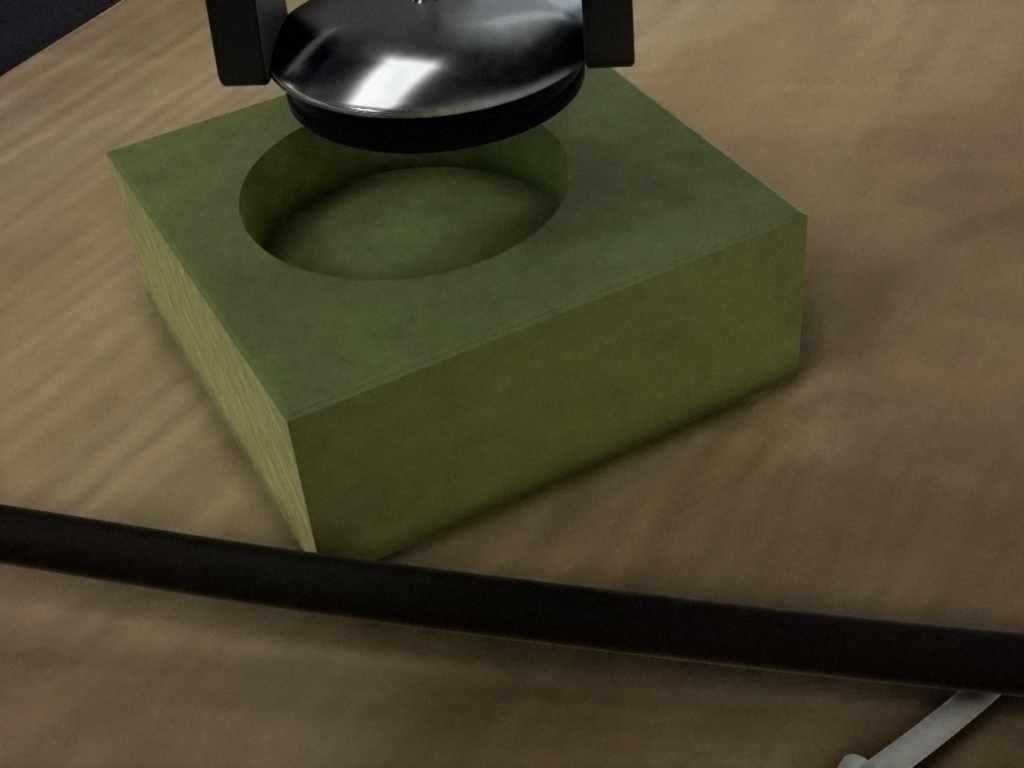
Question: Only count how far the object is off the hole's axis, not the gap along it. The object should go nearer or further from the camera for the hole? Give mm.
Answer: Further, 5.2 mm.

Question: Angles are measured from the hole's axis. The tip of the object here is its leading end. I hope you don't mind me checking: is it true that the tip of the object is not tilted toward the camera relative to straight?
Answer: No

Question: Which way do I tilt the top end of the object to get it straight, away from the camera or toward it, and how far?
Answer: Toward the camera, 2 degrees

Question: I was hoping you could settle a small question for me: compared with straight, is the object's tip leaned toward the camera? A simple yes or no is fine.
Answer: Yes

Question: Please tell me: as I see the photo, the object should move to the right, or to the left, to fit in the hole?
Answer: To the left

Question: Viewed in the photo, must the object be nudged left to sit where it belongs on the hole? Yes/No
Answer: Yes
